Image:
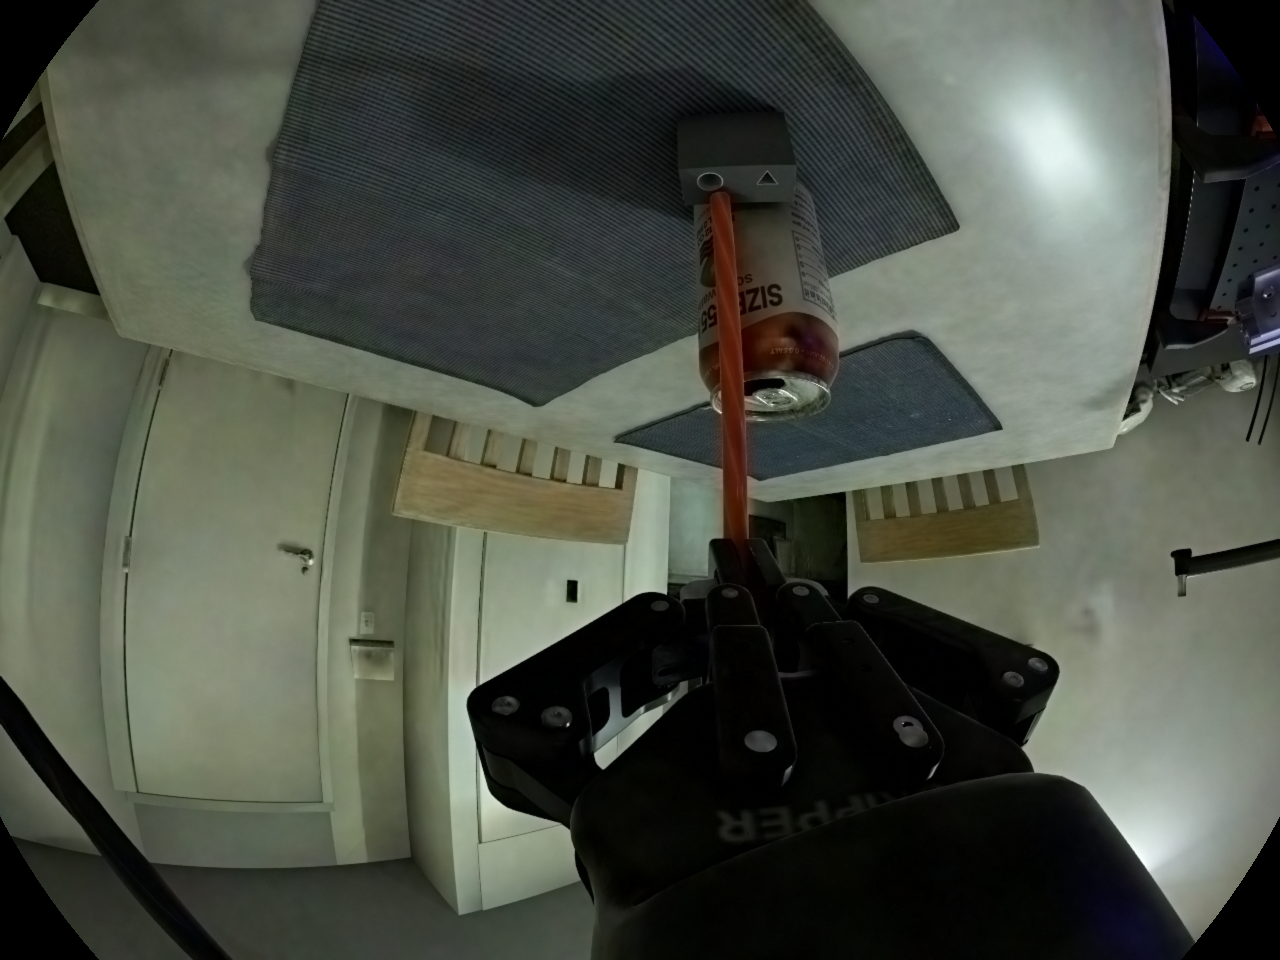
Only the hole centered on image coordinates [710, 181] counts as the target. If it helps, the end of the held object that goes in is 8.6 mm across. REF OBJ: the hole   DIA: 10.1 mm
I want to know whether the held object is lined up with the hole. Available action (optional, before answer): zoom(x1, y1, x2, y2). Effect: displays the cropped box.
zoom(670, 160, 770, 260)
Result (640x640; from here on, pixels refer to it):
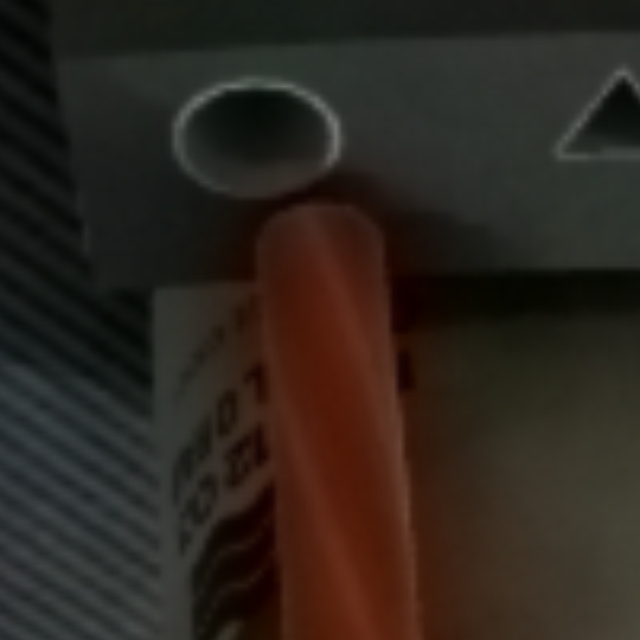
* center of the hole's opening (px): [256, 139]
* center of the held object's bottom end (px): [319, 240]
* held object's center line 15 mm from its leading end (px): [333, 404]
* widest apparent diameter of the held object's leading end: 125 px
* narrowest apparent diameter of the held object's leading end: 78 px
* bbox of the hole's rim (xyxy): [180, 86, 332, 191]
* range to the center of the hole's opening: 22.6 cm
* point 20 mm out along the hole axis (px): [270, 345]
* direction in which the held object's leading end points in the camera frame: [0.01, -0.99, 0.15]
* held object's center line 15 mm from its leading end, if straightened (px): [330, 393]
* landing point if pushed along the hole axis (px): [317, 221]

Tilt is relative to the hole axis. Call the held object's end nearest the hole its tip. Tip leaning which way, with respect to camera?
Toward the camera.

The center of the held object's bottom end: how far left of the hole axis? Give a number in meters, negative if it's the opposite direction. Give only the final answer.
-0.004

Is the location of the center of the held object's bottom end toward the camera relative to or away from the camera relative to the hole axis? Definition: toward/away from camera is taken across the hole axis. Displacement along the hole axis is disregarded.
away
